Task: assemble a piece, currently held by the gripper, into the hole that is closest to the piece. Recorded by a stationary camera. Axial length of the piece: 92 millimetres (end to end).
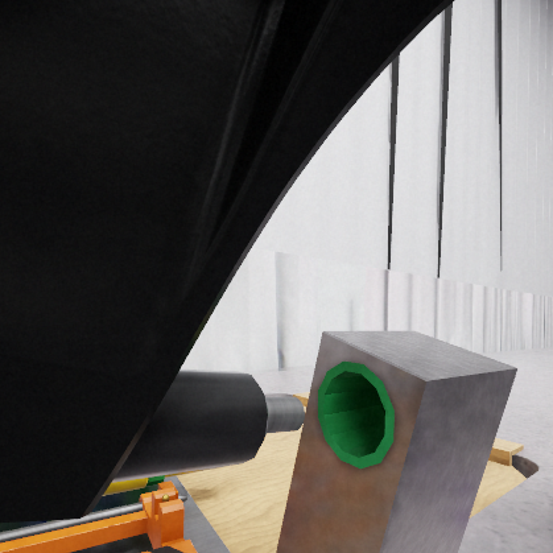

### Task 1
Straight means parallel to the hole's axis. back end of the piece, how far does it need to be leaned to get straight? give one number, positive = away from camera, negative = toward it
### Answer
+5°
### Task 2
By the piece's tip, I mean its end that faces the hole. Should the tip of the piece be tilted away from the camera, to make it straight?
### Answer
No
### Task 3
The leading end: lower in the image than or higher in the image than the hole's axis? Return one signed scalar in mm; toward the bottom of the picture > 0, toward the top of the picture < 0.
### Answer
-1.8
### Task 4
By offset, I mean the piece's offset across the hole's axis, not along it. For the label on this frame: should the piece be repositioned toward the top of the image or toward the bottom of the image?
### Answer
Bottom
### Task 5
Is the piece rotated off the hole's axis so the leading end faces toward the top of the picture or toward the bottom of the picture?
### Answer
Down
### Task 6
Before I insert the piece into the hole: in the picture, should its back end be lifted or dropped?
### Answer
Dropped
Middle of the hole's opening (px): [351, 413]
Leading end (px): [294, 413]
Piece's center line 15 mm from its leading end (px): [223, 417]
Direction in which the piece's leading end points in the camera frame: [0.76, 0.13, 0.64]
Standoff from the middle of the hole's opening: 14.8 mm
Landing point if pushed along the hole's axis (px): [351, 404]
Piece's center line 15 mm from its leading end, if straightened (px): [220, 426]
